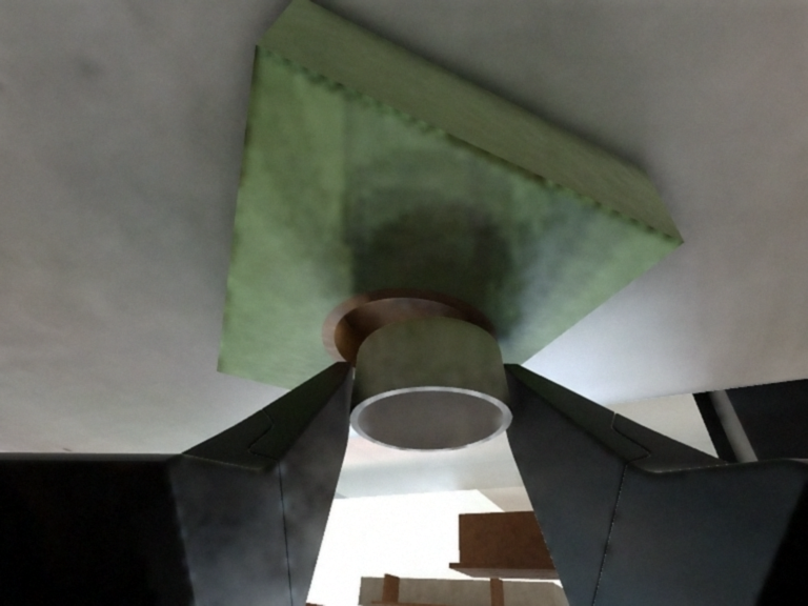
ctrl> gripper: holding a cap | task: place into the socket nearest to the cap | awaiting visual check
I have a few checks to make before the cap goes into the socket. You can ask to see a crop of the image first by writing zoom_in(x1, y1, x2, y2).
zoom_in(230, 200, 540, 510)
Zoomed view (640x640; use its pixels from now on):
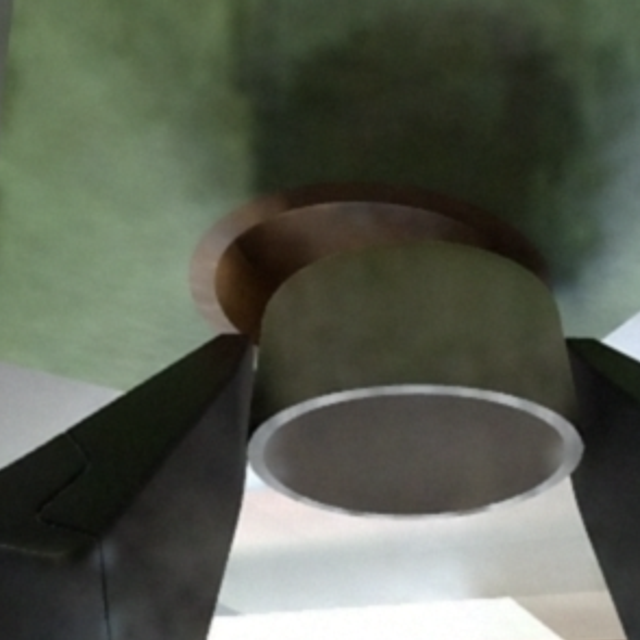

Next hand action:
Swing the cap's rear end 3.3° left, pivoting on its leading end. Shift the cap 5 mm left. Then push it straight in.
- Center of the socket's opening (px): (369, 304)
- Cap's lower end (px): (410, 319)
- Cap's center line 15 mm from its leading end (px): (412, 427)
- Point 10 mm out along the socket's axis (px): (364, 371)
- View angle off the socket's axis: 56.8°
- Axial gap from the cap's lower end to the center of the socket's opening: 2 mm
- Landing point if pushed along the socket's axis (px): (410, 306)
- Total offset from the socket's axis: 5 mm
